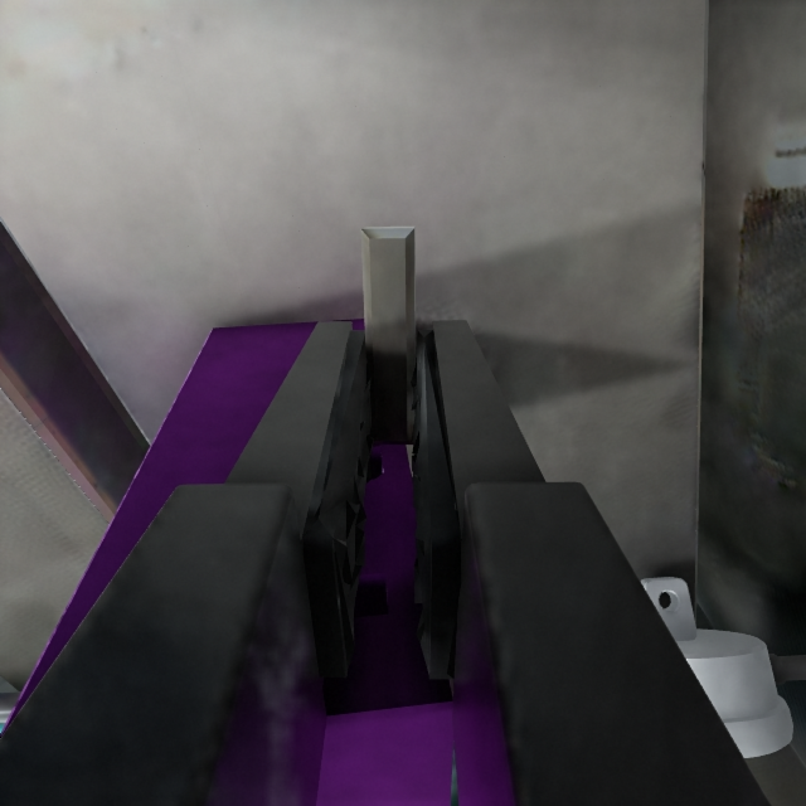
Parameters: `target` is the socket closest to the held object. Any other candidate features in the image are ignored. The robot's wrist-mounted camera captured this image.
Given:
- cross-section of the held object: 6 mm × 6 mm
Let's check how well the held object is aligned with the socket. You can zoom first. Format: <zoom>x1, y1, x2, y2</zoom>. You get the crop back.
<zoom>210, 170, 690, 650</zoom>
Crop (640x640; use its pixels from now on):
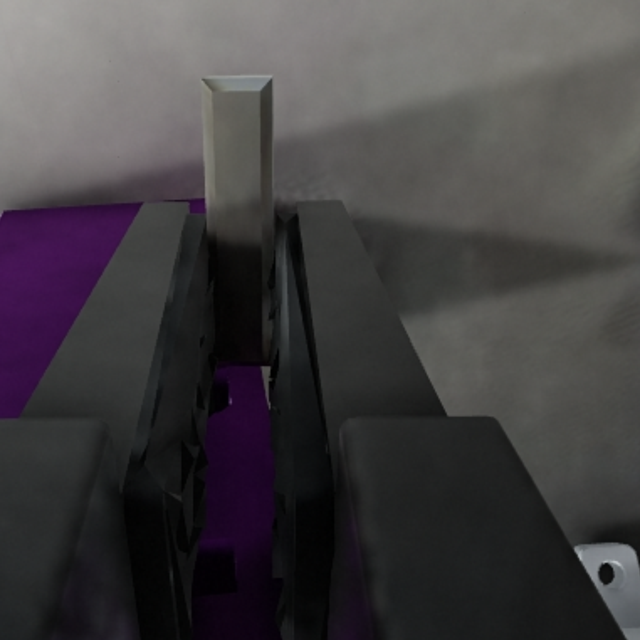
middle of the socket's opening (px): (194, 391)
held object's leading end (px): (244, 357)
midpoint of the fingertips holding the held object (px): (243, 278)
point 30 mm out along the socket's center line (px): (170, 119)
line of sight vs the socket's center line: 53°
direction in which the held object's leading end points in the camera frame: [0.01, 0.93, 0.35]
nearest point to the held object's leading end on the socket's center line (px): (189, 338)
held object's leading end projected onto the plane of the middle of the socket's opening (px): (246, 412)
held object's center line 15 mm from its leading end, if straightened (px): (238, 219)
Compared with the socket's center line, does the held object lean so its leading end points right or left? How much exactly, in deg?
1° left
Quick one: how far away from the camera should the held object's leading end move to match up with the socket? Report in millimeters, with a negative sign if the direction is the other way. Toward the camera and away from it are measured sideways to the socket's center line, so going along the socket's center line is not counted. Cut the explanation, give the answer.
4
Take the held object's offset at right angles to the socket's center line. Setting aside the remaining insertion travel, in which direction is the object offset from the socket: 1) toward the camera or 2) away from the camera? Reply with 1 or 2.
1
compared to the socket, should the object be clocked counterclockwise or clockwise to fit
counterclockwise
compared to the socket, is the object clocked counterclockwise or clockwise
clockwise
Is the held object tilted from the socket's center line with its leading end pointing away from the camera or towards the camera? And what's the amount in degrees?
10° towards
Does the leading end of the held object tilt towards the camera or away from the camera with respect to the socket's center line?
towards
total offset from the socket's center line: 7 mm
